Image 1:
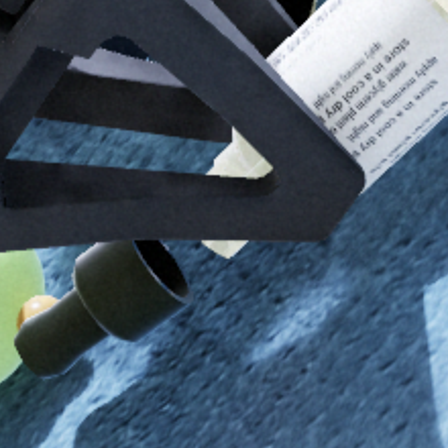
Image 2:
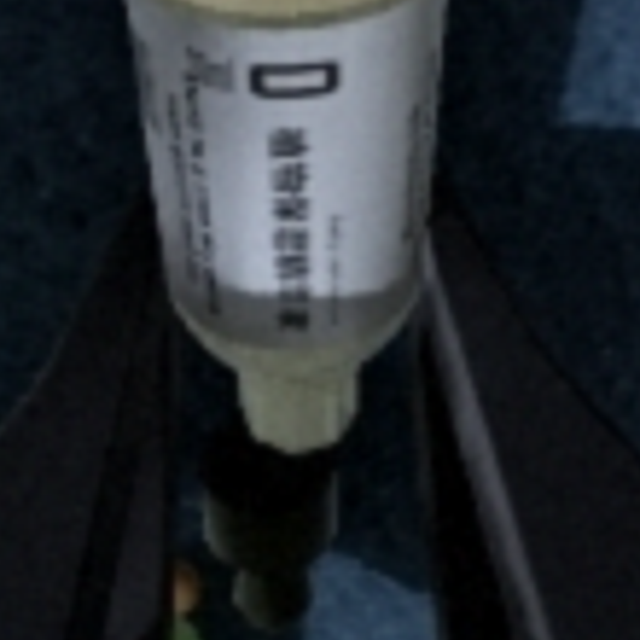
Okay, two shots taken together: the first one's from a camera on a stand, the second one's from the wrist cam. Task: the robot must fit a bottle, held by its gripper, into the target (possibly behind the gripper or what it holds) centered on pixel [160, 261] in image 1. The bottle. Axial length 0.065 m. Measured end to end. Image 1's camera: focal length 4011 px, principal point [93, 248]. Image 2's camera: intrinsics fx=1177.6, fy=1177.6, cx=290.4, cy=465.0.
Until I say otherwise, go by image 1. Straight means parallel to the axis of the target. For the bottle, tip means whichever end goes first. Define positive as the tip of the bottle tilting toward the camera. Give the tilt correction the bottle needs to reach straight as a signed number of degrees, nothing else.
4
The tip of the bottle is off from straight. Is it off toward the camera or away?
away
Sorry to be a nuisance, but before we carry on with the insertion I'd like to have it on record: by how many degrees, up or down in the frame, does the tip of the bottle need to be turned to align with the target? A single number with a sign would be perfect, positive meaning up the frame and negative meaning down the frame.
+6°
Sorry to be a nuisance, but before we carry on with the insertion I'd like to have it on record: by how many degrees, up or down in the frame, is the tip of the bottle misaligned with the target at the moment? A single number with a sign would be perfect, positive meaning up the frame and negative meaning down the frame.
-6°
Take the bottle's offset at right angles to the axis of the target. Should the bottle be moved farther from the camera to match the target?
Yes
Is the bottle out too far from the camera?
No
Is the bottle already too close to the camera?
Yes
